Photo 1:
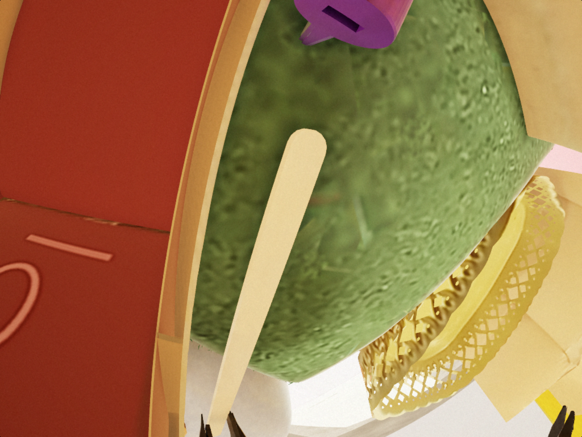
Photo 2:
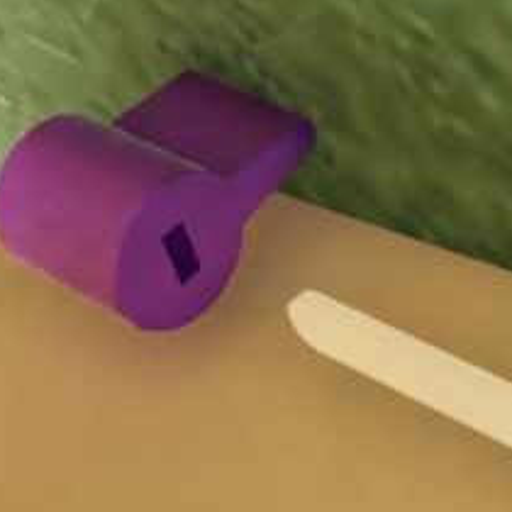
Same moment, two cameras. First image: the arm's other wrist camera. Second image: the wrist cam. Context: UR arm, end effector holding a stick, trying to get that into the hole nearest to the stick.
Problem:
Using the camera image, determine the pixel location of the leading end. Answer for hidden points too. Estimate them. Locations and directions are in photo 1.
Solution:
[312, 129]

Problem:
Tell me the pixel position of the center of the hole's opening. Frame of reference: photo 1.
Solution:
[343, 19]

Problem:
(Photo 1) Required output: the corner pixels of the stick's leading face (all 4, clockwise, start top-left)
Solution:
[296, 124], [300, 124], [329, 135], [324, 134]

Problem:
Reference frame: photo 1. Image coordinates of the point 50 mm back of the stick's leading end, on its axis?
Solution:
[236, 356]

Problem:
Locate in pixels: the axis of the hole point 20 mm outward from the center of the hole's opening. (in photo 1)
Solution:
[289, 124]

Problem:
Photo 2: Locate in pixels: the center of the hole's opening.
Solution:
[181, 253]

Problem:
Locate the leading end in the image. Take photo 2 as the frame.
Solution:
[296, 311]

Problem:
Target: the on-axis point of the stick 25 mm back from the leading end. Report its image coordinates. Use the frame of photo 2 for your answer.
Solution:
[486, 403]

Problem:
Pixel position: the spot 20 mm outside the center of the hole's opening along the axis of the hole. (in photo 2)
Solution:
[321, 325]

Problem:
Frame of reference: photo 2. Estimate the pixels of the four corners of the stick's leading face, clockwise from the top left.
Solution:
[282, 296], [296, 285], [311, 325], [296, 336]

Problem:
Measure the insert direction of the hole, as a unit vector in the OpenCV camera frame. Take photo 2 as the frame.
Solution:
[-0.74, -0.38, 0.55]

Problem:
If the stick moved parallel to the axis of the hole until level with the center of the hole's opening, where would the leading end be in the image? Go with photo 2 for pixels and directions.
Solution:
[160, 241]

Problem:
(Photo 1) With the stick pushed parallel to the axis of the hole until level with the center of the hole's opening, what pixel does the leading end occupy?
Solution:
[364, 27]

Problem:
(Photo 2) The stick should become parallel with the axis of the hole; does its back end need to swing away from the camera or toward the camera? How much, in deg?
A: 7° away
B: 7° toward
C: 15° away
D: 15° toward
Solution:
A

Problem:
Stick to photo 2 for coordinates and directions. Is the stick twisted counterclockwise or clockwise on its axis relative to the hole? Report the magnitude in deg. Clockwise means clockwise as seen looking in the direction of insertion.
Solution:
Clockwise, 3°

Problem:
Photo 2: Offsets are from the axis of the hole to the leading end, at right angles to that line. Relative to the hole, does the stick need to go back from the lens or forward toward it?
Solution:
Back from the lens, 3.6 mm.

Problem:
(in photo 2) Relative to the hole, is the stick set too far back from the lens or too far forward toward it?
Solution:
Too far forward toward the lens, 3.6 mm.

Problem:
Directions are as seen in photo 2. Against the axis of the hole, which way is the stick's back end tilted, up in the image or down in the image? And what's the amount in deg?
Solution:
Up, 1°

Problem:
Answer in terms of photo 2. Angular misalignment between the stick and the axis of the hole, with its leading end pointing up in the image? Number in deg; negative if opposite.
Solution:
-1

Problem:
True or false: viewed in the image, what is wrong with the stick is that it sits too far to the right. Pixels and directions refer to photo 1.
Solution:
True

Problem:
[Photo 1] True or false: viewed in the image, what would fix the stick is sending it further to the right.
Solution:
False
